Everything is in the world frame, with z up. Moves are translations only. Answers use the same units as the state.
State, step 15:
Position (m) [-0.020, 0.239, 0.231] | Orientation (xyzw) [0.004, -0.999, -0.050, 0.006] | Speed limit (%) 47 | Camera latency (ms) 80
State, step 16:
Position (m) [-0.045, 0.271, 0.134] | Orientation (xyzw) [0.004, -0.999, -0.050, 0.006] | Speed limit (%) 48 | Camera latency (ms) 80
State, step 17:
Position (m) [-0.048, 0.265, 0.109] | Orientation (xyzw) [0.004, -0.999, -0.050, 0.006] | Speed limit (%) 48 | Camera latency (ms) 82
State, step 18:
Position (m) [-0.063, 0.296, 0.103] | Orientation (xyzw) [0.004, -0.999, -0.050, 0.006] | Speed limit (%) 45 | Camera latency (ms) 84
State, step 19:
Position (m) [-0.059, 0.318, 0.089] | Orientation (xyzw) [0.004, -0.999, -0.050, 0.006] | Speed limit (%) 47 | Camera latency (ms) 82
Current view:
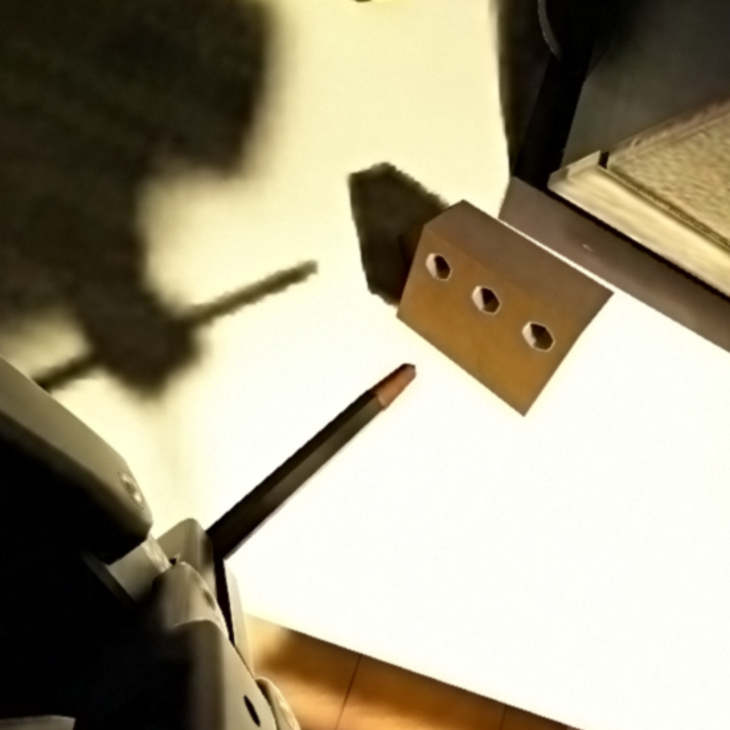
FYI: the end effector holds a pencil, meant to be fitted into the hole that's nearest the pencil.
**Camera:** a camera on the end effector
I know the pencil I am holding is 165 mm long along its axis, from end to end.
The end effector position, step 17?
[-0.048, 0.265, 0.109]
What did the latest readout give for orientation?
[0.004, -0.999, -0.050, 0.006]
